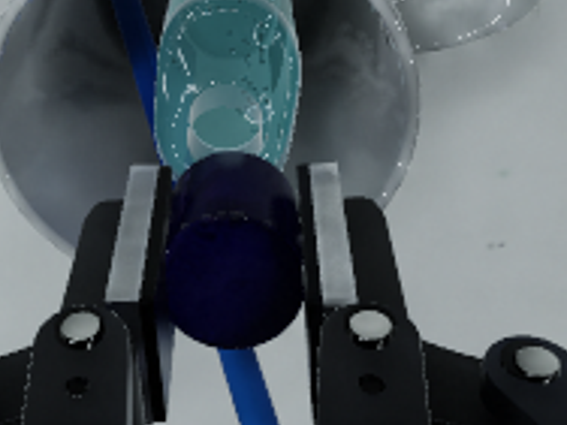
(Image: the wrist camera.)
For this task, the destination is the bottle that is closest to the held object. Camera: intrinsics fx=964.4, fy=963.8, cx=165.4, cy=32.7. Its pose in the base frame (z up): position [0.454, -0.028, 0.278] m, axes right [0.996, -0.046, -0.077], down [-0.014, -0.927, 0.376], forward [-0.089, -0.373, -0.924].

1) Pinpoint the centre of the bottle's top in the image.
[227, 118]
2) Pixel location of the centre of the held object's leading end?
[233, 209]
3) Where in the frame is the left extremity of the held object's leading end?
[170, 206]
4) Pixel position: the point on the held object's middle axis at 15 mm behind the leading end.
[231, 249]
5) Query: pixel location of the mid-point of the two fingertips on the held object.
[232, 219]
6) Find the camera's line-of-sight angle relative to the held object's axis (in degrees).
26
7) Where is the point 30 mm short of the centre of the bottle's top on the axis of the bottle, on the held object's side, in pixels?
[224, 193]
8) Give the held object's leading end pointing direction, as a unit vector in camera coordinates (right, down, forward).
[0.09, -0.27, 0.96]
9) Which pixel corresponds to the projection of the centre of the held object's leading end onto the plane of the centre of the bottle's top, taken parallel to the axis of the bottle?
[235, 120]
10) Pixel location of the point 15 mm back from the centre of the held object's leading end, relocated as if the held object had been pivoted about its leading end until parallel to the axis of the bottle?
[232, 259]
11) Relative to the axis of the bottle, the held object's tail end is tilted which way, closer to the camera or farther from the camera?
closer
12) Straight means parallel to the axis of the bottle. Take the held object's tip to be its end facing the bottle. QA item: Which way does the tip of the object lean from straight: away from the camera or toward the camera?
The tip leans 7° away from the camera.
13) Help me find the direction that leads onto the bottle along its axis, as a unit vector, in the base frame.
[0.00, 0.00, -1.00]
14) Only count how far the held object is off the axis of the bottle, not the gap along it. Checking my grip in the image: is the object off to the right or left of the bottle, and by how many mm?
Right, 1.7 mm
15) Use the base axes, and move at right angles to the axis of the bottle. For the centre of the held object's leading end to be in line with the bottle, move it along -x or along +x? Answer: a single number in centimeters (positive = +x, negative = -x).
-0.16
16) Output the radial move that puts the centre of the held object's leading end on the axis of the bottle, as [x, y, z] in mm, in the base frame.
[-1.6, 0.5, 0.0]
